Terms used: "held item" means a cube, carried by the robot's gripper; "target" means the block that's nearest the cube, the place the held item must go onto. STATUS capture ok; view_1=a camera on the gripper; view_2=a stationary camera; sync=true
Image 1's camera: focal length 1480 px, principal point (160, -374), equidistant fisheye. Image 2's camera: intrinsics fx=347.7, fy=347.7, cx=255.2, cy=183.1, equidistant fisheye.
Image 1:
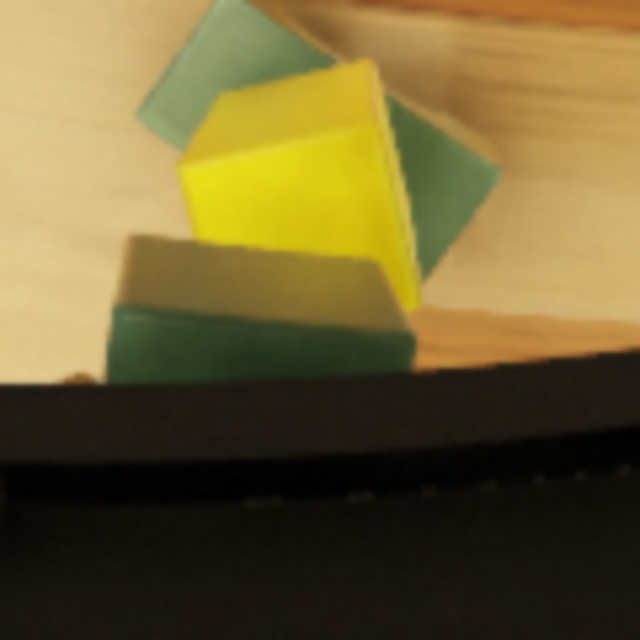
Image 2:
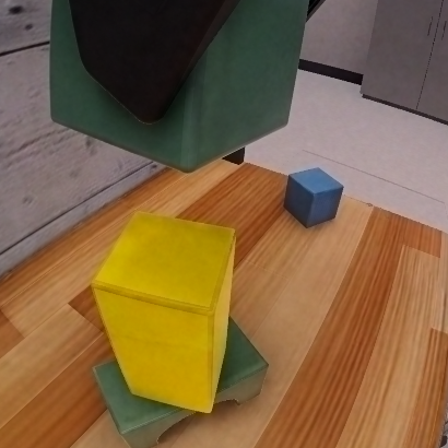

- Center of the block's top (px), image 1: (298, 238)
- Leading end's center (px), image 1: (238, 362)
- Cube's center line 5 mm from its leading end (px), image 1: (240, 377)
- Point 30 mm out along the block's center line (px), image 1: (287, 302)
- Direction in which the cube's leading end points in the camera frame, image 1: [0.02, 0.16, 0.99]
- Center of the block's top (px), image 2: (167, 253)
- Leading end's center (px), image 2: (172, 123)
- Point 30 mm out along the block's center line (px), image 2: (162, 136)
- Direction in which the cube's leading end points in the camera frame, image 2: [-0.14, 0.89, 0.43]
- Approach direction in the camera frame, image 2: [-0.11, 0.84, 0.53]
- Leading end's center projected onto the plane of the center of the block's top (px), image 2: (177, 276)
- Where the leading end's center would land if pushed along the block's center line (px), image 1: (261, 277)
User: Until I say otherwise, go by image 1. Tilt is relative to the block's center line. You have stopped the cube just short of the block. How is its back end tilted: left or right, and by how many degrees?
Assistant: Right, 6.4°
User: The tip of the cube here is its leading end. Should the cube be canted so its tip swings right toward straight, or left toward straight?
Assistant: Right
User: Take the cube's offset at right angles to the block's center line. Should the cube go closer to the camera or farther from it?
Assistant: Closer
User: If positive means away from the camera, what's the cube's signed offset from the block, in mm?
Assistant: +6.6 mm
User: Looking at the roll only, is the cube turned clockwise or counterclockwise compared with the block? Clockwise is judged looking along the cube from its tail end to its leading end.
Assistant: Clockwise
